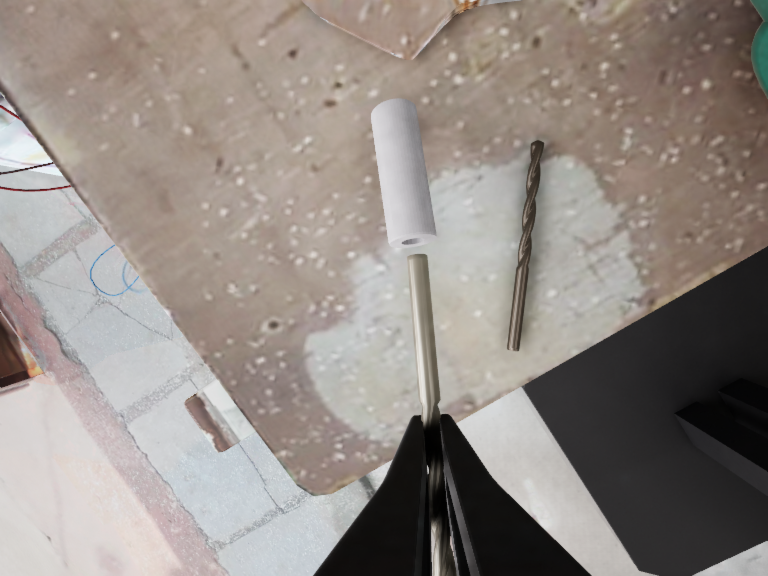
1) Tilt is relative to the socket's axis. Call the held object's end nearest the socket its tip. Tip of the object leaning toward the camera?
No
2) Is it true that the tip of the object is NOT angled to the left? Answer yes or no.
yes
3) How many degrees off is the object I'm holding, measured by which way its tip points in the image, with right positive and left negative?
3.4°
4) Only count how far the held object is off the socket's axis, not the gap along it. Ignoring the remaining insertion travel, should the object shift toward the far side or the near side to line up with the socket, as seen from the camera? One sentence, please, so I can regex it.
It should shift toward the far side.
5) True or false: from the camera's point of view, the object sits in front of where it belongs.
True
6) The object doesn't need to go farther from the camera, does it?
Yes, it does.
